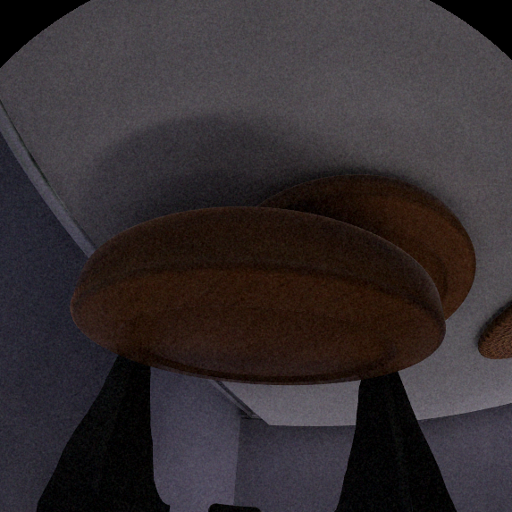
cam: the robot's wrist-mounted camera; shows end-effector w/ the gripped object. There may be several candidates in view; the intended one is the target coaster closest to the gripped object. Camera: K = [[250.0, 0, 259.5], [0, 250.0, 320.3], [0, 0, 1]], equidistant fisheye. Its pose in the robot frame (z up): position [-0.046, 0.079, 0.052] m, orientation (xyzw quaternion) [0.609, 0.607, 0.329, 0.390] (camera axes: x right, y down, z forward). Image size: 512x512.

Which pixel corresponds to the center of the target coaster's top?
[348, 308]
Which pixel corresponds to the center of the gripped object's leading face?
[258, 335]
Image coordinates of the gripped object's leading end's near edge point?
[177, 206]
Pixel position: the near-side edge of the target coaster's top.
[368, 186]
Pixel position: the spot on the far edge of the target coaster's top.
[336, 357]
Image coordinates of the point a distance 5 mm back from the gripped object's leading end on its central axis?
[256, 353]
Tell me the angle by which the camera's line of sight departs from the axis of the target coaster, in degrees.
59
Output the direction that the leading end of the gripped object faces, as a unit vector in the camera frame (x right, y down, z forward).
[0.06, -0.93, 0.37]
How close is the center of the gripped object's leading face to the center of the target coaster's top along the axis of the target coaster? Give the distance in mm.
15.8 mm
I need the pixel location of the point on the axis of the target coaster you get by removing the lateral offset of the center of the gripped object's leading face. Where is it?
[352, 352]
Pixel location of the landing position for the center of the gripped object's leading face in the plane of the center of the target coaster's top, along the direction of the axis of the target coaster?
[262, 287]
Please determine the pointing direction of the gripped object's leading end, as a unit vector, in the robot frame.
[-0.13, -0.01, -0.99]
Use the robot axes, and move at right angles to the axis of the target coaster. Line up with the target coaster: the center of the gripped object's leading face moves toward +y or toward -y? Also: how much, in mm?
28.8 mm +y
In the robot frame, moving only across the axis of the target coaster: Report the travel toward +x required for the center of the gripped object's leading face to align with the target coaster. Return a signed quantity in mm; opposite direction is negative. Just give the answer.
9.4
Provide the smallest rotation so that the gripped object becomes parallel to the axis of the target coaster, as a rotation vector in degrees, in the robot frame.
[0, -7, 0]
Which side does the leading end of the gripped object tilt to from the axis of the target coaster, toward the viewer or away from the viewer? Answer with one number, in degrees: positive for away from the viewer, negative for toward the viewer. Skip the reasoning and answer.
-7
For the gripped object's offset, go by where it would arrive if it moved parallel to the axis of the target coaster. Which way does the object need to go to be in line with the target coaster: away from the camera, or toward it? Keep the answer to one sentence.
It needs to go away from the camera.
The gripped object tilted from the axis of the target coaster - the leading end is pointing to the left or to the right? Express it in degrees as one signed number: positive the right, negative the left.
1
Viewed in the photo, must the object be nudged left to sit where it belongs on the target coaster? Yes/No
No
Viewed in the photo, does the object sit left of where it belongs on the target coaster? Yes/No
Yes
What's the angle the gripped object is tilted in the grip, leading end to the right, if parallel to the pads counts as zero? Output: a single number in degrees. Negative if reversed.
0
